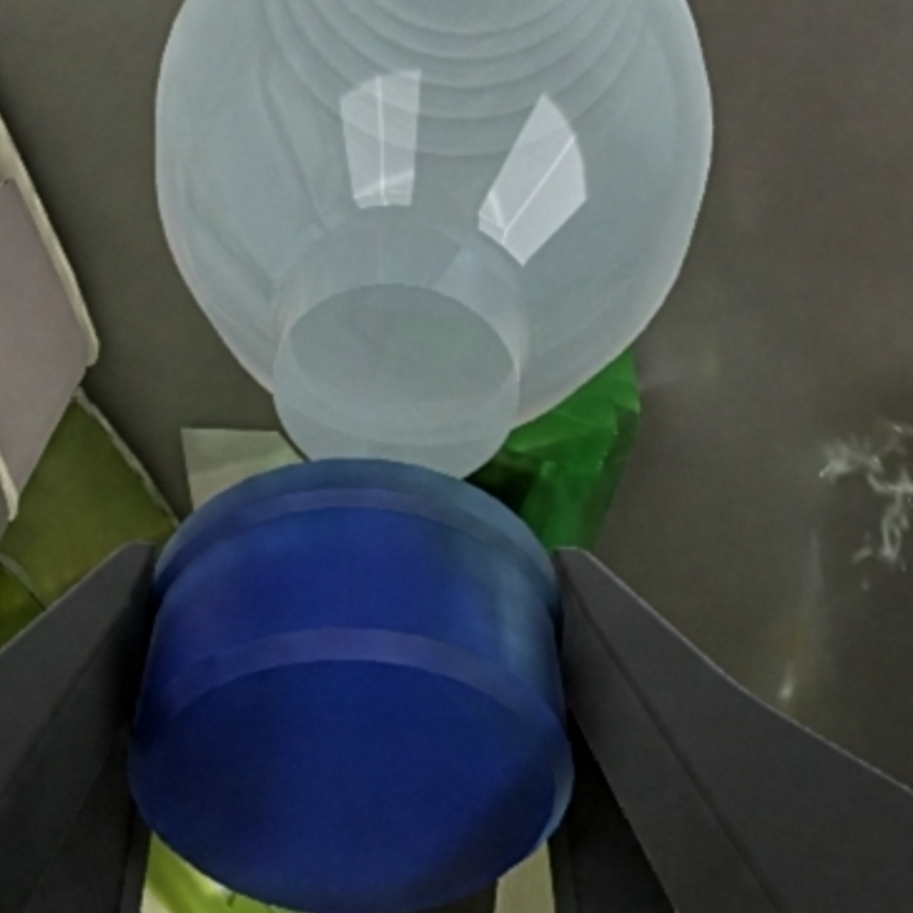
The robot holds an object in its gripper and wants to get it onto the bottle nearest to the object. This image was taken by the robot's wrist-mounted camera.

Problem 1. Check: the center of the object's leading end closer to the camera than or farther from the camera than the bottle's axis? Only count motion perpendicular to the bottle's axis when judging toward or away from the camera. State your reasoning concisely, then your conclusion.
Leading end at (355, 625), bottle at (394, 393)
Gap along the axis ≈ 32.8 mm
Pushed straight on, it lands at (387, 413)
Its miss has a component of 20.7 px farther from the camera
Scale that way ≈ 7.87 px/mm
Offset = 20.7 / 7.87 = 2.6 mm
Answer: farther
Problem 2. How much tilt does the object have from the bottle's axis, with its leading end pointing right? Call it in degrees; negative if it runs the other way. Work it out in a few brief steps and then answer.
Leading end at (355, 625)
20 mm back along its center line: (349, 803)
If it were straight, that would be at (326, 804)
The difference has a component of 22.3 px right
At about 13.56 px/mm, that's 22.3 / 13.56 = 1.6 mm
Its back end leans asin(1.6 / 20) = 5° that way, so its leading end points left
Answer: -5
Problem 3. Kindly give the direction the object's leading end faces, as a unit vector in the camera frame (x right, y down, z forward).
[0.03, -0.43, 0.90]
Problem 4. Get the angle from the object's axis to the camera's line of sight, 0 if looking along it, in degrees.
43 degrees
